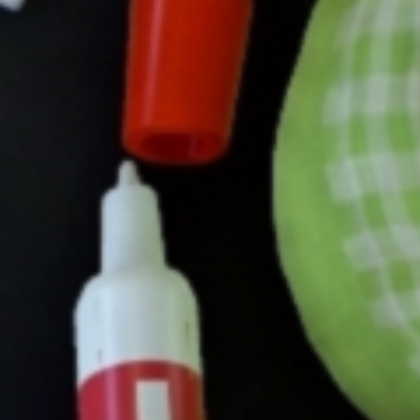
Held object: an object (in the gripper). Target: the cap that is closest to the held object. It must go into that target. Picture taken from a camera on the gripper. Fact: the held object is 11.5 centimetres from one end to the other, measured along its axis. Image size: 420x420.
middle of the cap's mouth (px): (174, 145)
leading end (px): (127, 164)
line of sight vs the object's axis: 54°
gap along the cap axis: 4.5 mm
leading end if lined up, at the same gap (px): (171, 175)
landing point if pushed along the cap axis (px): (131, 134)
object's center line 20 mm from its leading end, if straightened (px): (112, 294)

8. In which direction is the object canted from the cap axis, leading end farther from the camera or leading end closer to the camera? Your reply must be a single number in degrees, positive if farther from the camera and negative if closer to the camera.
16

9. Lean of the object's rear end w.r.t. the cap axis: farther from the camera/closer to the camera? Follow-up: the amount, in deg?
16° closer

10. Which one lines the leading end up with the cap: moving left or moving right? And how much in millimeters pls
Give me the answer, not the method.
6.9 mm right
